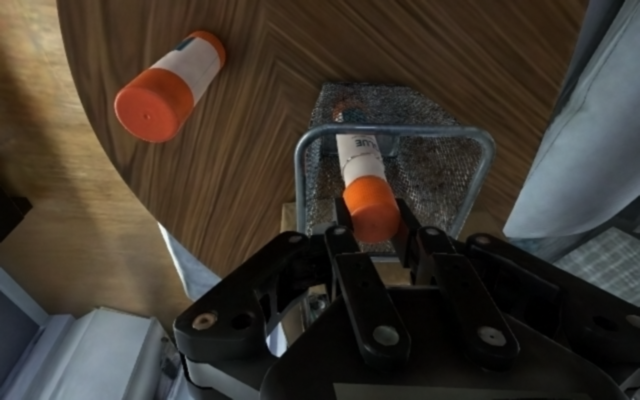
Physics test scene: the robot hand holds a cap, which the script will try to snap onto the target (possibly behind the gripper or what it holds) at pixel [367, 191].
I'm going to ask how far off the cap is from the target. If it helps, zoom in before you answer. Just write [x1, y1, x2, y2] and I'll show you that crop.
[320, 160, 420, 260]
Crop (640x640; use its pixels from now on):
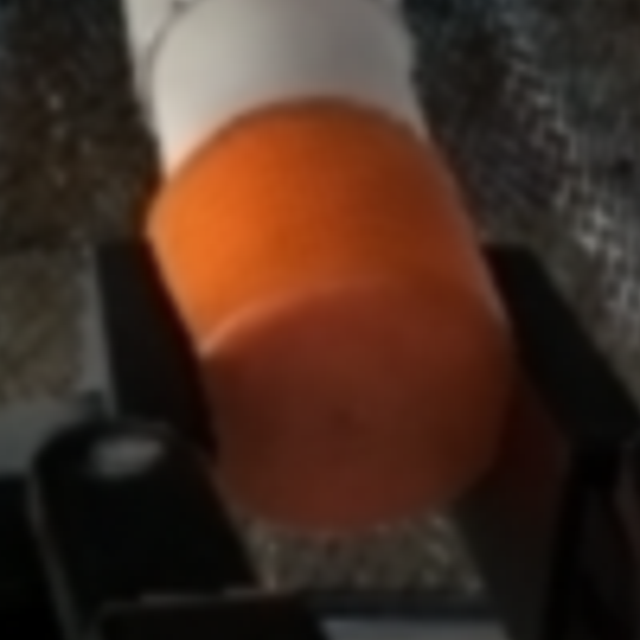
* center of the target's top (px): [305, 202]
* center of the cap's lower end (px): [302, 236]
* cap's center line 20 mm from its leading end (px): [340, 380]
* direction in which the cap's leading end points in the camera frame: [-0.02, -0.58, 0.81]
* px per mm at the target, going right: 11.3
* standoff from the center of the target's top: 4 mm
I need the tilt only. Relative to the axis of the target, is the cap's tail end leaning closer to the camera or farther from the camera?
closer
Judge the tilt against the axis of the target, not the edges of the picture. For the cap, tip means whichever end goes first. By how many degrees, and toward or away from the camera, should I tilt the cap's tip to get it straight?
6 degrees, toward the camera.
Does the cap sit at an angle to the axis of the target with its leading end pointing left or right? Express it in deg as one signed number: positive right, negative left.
-1
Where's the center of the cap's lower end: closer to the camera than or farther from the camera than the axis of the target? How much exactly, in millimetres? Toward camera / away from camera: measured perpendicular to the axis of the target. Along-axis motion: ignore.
0 mm
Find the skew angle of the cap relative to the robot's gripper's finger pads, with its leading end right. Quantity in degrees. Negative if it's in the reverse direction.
-1
